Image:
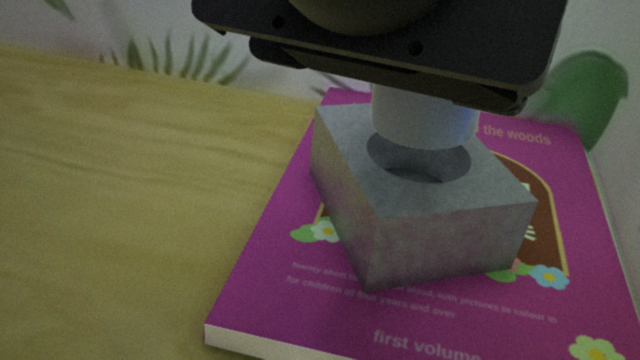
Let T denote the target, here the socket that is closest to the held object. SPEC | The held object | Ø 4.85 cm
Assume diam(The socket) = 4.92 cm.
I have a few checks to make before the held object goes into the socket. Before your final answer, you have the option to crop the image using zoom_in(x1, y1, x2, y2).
zoom_in(290, 40, 490, 240)
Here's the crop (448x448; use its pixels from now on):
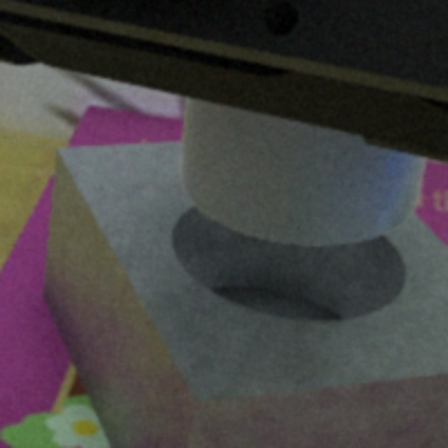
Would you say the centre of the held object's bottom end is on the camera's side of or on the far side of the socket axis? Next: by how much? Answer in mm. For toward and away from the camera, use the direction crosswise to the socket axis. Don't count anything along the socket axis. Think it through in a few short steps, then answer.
Leading end at (296, 186), socket at (288, 251)
Gap along the axis ≈ 13.9 mm
Pushed straight in, it lands at (283, 243)
Its miss has a component of 7.2 px away from the camera
Scale that way ≈ 2.41 px/mm
Offset = 7.2 / 2.41 = 3.0 mm
Answer: 3.0 mm to the far side
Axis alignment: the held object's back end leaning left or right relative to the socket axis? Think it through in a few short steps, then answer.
Leading end at (296, 186)
10 mm back along its center line: (302, 142)
If it were straight, that would be at (306, 142)
The difference has a component of 3.7 px left
At about 5.04 px/mm, that's 3.7 / 5.04 = 0.7 mm
Its back end leans asin(0.7 / 10) = 4° that way, so its leading end points right
Answer: left
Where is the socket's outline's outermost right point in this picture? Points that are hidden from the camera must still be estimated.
(406, 276)
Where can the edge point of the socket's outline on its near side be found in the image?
(274, 315)
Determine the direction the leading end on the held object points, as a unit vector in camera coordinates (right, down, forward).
[-0.01, 0.81, 0.58]
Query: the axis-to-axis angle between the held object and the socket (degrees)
4
